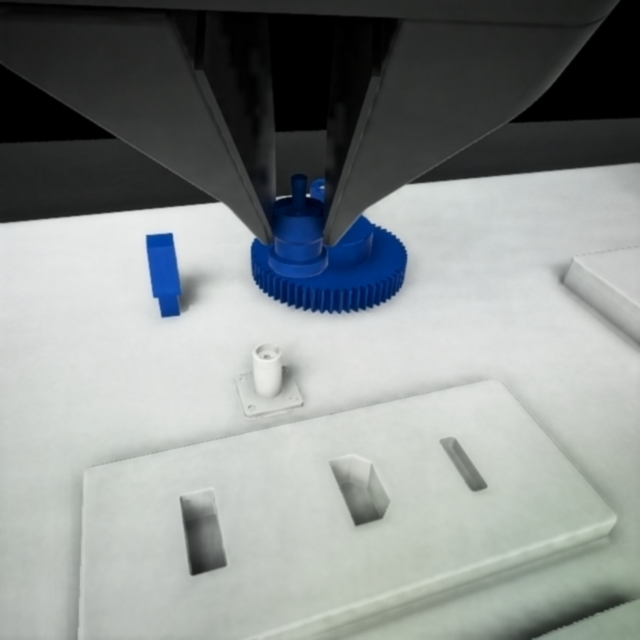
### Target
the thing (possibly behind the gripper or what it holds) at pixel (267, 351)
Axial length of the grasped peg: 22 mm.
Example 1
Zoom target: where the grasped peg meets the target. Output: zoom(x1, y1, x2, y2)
zoom(70, 150, 430, 510)
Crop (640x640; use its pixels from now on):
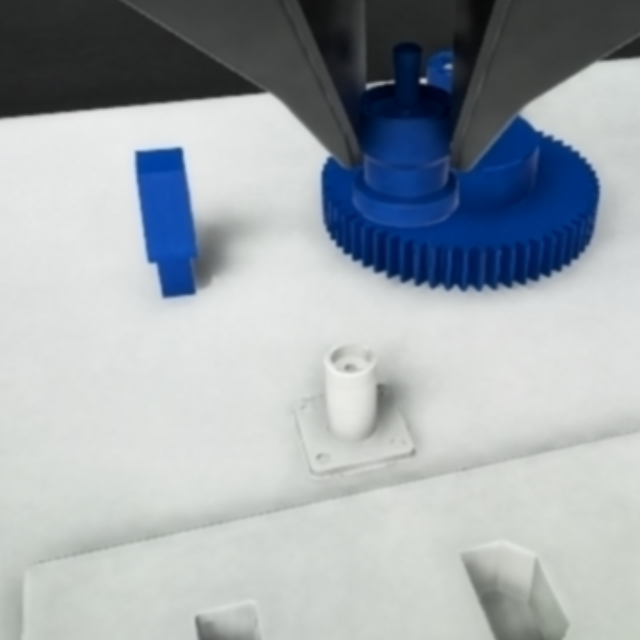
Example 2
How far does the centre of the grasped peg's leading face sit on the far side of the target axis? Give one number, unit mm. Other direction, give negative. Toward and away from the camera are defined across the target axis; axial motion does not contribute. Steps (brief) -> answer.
Lower end at [405, 202], target at [350, 357]
Gap along the axis ≈ 32.2 mm
Pushed straight on, it lands at [402, 380]
Its miss has a component of 23.4 px toward the camera
Scale that way ≈ 4.13 px/mm
Offset = 23.4 / 4.13 = 5.7 mm
=> -5.7
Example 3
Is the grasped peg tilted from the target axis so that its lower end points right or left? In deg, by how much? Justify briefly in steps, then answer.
Lower end at [405, 202]
20 mm back along its center line: [407, 59]
If it were straight, that would be at [408, 61]
The difference has a component of 0.4 px left
At about 8.12 px/mm, that's 0.4 / 8.12 = 0.0 mm
Its rear end leans asin(0.0 / 20) = 0° that way
=> 0°
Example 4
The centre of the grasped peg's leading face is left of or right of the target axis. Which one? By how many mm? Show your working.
Lower end at [405, 202], target at [350, 357]
Gap along the axis ≈ 32.2 mm
Pushed straight on, it lands at [402, 380]
Its miss has a component of 52.0 px right
Scale that way ≈ 6.33 px/mm
Offset = 52.0 / 6.33 = 8.2 mm
=> right, 8.2 mm
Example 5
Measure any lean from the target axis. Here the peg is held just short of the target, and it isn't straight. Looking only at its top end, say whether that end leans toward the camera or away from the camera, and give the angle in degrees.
Away from the camera, 2°
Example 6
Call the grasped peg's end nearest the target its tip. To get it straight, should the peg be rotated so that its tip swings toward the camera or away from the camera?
Away from the camera
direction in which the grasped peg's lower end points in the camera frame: [-0.03, 0.82, 0.57]
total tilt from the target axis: 2°
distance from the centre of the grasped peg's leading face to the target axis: 10.0 mm
